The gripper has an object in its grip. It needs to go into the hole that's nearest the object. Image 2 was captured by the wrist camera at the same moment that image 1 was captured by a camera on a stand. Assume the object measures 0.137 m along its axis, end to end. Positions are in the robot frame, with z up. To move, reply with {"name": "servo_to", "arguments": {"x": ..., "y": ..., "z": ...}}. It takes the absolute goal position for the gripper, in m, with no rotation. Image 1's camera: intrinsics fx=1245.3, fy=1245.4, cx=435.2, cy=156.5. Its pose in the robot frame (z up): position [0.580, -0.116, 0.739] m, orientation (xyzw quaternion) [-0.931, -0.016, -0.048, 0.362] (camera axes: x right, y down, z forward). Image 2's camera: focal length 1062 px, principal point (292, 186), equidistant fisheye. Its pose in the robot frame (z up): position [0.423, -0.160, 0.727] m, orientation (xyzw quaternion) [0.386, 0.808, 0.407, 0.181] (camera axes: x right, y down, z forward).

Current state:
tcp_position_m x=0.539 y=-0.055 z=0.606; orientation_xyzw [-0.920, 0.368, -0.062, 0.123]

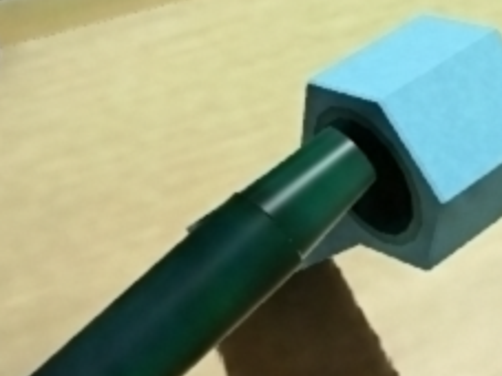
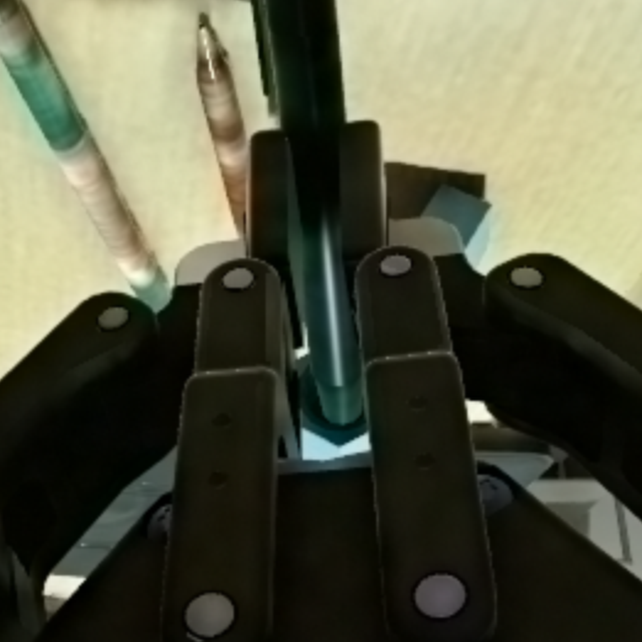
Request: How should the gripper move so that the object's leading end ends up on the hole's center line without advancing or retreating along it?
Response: {"name": "servo_to", "arguments": {"x": 0.539, "y": -0.055, "z": 0.600}}
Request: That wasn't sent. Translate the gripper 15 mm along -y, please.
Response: {"name": "servo_to", "arguments": {"x": 0.539, "y": -0.070, "z": 0.606}}
